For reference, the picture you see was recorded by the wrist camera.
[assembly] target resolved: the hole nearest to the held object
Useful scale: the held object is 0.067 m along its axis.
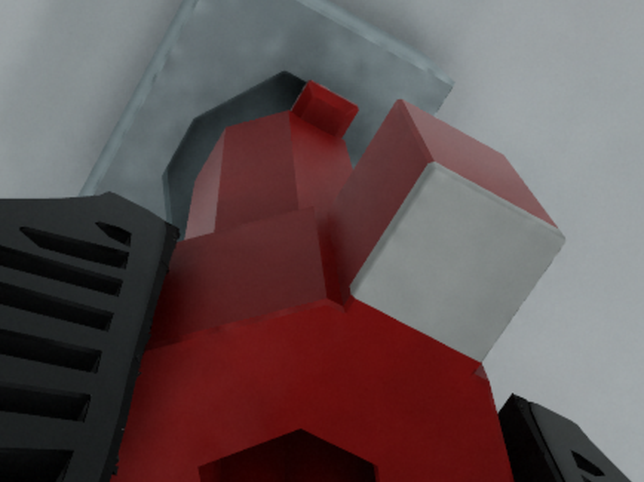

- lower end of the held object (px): (277, 182)
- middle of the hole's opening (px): (252, 184)
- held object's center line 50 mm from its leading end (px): (288, 382)
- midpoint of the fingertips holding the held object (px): (269, 439)
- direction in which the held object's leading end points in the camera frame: [0.00, -0.29, 0.96]
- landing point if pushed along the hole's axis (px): (274, 171)

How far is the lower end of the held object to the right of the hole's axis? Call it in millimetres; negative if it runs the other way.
3

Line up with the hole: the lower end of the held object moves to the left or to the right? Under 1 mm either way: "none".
left

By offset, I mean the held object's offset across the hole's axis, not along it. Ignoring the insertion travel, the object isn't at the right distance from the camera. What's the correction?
Move it farther from the camera.

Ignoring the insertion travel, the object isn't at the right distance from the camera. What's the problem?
It's too close to the camera.

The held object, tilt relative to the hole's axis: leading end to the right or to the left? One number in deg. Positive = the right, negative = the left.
4

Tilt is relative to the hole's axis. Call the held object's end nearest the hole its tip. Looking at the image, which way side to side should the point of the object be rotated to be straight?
Left
